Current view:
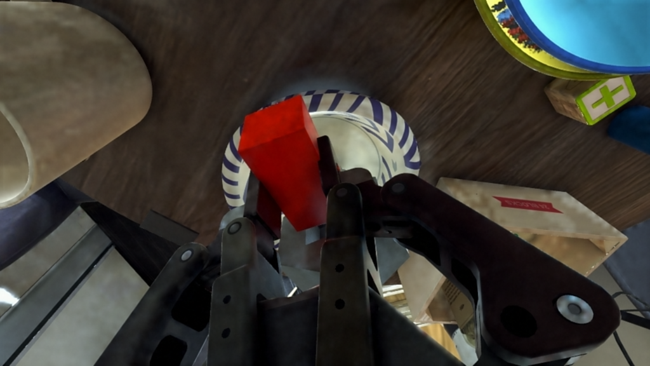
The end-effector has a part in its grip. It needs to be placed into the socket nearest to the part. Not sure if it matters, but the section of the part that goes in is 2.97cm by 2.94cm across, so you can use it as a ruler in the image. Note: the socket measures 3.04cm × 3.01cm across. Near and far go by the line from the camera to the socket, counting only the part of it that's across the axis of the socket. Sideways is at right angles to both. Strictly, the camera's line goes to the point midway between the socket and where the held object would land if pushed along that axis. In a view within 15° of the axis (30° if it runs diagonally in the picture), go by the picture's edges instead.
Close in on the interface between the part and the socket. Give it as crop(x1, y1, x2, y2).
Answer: crop(190, 80, 420, 310)
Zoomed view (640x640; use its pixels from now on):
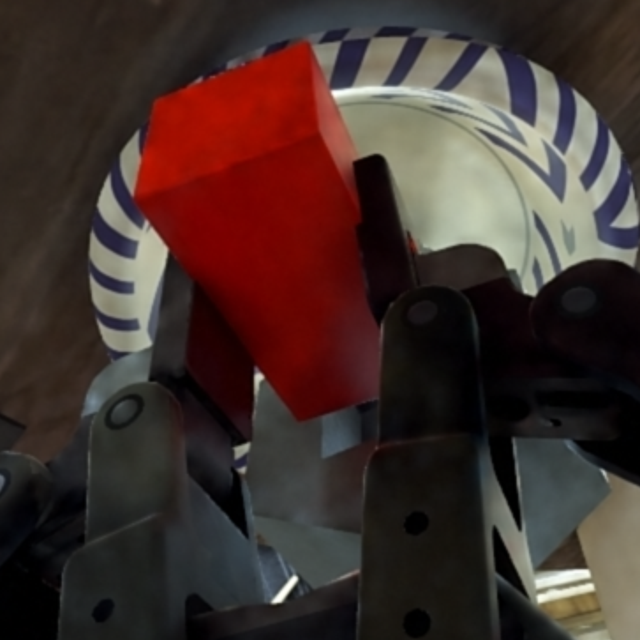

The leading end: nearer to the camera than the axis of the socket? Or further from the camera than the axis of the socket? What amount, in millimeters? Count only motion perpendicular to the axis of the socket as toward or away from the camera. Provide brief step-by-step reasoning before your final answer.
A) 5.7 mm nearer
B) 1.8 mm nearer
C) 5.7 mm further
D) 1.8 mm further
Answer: Leading end at x=359, y=348, socket at x=383, y=382
Gap along the axis ≈ 9.4 mm
Pushed straight in, it lands at x=380, y=378
Its miss has a component of 4.9 px further from the camera
Scale that way ≈ 2.76 px/mm
Offset = 4.9 / 2.76 = 1.8 mm
Final answer: D

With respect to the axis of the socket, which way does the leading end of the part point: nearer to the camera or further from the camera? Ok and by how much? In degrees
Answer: 13 degrees further

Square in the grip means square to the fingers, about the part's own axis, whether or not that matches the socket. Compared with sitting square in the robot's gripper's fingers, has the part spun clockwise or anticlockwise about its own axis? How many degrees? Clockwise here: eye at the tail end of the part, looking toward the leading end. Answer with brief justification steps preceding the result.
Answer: Across its leading end, its midline runs from x=294, y=369 to x=426, y=327
Square in the fingers, that would run from x=294, y=370 to x=425, y=326
So it's rolled about 1° clockwise
Final answer: 1 degree clockwise

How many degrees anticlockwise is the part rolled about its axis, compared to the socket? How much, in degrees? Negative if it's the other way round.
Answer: 0

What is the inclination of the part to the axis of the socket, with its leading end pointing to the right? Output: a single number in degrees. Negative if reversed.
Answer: -4

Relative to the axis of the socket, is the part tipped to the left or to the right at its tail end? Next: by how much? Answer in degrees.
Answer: 4 degrees right

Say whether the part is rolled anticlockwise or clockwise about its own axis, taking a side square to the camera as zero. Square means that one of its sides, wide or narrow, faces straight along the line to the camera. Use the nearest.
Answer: Clockwise

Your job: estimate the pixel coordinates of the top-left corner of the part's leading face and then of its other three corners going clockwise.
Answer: x=292, y=320, x=415, y=279, x=437, y=382, x=296, y=425

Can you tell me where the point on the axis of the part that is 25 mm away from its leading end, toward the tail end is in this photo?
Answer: x=313, y=267

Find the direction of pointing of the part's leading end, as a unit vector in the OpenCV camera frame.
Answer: [0.33, 0.67, 0.67]

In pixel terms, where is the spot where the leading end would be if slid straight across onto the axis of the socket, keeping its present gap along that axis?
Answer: x=362, y=352
